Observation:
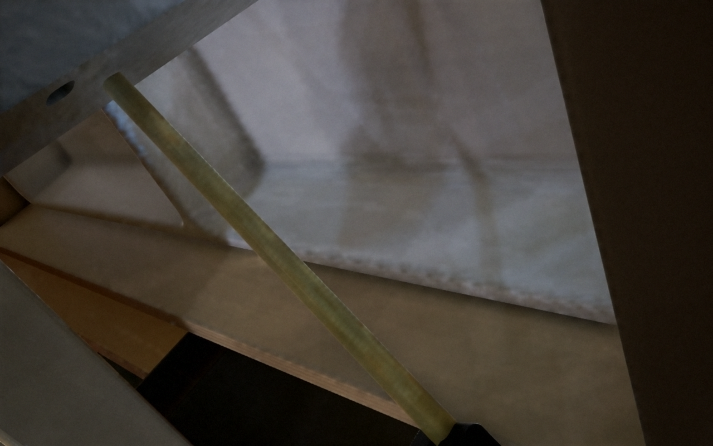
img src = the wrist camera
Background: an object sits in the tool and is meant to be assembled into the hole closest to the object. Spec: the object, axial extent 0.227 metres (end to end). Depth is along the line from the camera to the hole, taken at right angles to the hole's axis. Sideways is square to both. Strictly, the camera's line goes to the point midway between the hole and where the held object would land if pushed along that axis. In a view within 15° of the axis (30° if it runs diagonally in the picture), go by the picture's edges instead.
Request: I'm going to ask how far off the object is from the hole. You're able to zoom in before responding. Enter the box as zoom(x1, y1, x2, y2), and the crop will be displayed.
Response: zoom(20, 0, 220, 200)
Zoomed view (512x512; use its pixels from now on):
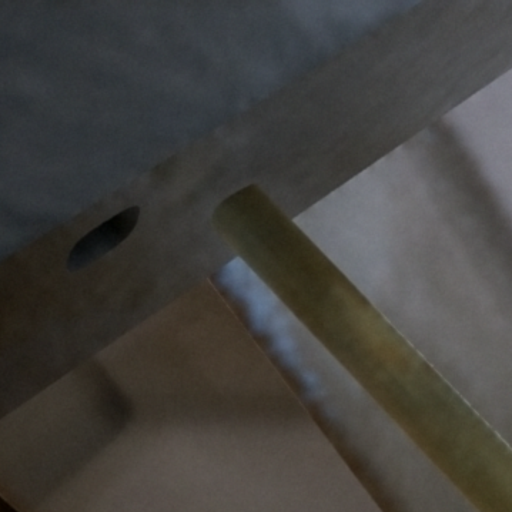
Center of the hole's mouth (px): [103, 239]
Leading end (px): [234, 205]
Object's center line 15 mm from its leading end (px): [384, 363]
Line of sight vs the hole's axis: 75°
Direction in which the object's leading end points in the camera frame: [-0.67, -0.73, -0.12]
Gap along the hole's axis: 1.7 mm
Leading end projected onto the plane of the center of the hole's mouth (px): [216, 187]
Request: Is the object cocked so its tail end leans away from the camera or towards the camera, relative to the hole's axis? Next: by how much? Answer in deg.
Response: Towards, 5°
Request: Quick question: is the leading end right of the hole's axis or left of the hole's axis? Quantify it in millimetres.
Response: Right, 7.8 mm
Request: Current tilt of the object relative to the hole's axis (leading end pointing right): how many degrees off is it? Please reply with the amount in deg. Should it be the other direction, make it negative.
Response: 1
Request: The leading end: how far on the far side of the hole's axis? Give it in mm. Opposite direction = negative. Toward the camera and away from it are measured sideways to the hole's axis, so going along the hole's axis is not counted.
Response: 7.7
